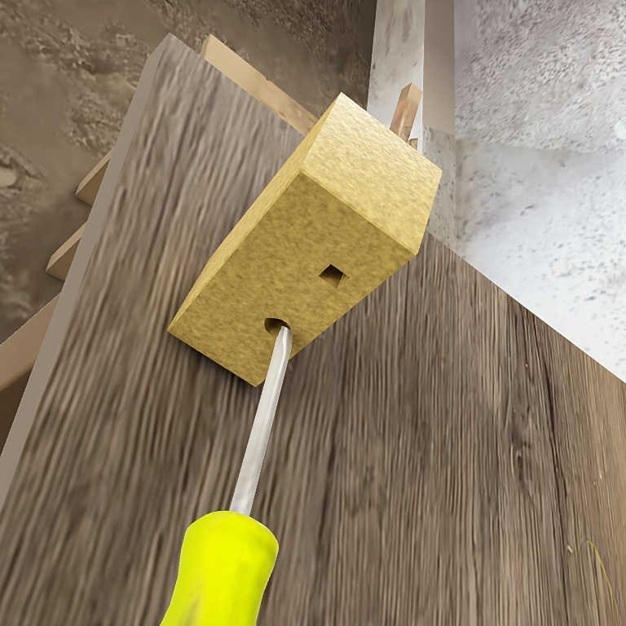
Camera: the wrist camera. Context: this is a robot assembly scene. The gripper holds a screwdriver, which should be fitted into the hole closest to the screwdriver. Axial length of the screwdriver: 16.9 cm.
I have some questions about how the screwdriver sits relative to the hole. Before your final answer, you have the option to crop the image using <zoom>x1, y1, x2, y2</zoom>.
<zoom>240, 290, 340, 390</zoom>
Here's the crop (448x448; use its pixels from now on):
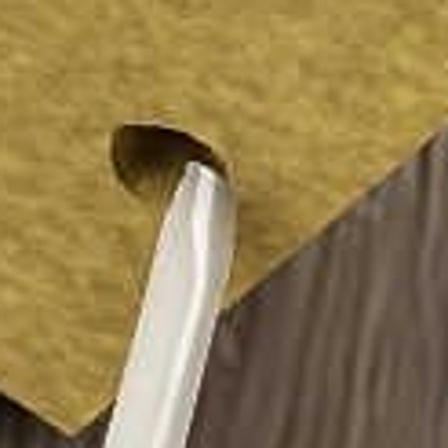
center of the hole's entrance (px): (170, 171)
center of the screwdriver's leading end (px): (213, 179)
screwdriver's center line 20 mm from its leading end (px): (163, 373)
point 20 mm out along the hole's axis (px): (74, 383)
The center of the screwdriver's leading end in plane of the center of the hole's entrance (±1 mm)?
yes
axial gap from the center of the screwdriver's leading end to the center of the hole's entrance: 0.8 mm
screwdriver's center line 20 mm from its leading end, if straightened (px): (119, 394)
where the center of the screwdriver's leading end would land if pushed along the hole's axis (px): (217, 172)
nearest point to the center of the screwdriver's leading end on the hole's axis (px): (166, 179)
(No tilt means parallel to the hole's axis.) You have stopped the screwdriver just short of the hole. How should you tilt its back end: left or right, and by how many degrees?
Left, 5.9°
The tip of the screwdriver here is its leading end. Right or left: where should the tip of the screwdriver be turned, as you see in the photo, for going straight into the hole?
right
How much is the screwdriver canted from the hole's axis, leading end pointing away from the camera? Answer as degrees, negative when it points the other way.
10.7
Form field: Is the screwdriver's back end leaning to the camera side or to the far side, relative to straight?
The back end leans 10.7° to the camera side.
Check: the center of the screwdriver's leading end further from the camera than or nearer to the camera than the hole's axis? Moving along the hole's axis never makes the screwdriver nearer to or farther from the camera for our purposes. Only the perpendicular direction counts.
nearer
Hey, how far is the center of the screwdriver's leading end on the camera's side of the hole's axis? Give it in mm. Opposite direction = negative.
2.2
